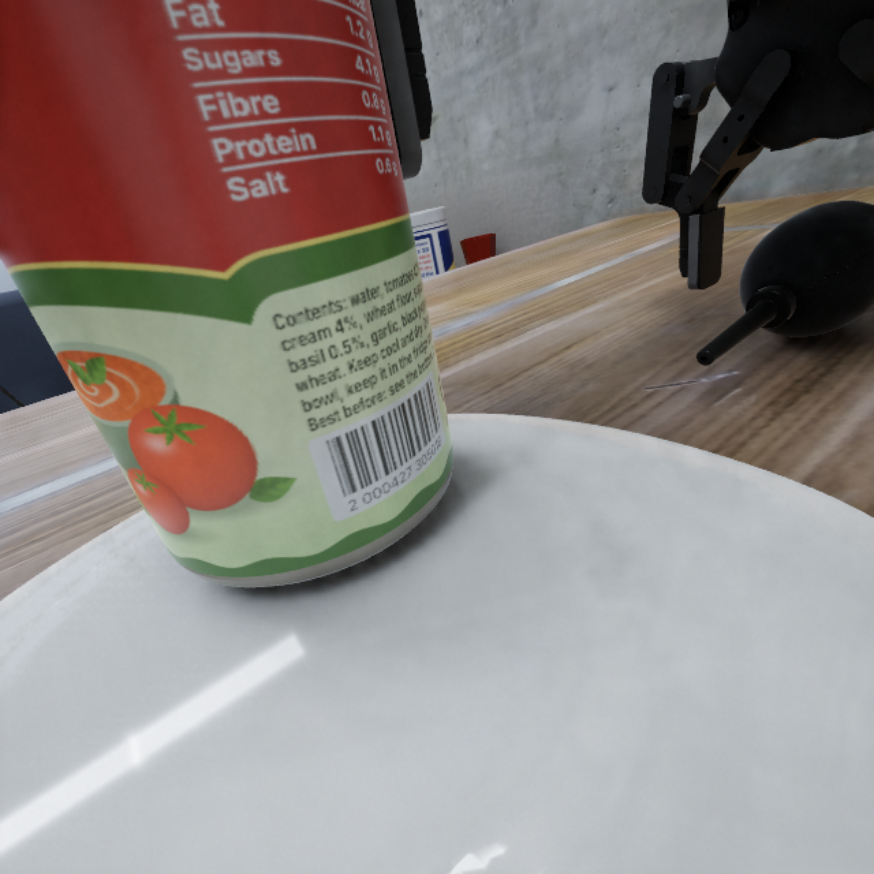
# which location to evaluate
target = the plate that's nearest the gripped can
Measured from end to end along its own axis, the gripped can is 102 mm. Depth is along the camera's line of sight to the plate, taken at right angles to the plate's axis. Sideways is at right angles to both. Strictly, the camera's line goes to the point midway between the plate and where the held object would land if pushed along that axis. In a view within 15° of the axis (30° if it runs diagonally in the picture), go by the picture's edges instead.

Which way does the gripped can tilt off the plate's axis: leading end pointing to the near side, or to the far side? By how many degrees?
Far side, 2°
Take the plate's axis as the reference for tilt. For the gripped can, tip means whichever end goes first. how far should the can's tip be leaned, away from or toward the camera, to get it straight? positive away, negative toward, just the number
-2°
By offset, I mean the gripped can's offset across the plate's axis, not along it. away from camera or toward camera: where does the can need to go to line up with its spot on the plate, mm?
toward camera, 22.4 mm
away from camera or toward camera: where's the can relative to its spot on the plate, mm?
away from camera, 22.4 mm
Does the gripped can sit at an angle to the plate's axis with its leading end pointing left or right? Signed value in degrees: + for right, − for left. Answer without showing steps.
-1
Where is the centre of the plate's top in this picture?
(296, 577)
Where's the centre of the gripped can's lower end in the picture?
(320, 491)
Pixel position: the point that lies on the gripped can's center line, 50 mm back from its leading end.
(244, 276)
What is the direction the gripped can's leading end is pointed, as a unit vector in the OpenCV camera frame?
[0.18, 0.87, 0.46]
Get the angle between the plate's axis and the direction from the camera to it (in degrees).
54°
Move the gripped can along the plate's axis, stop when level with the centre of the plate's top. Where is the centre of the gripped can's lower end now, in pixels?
(325, 504)
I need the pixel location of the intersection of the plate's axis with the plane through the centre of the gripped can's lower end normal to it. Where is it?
(289, 562)
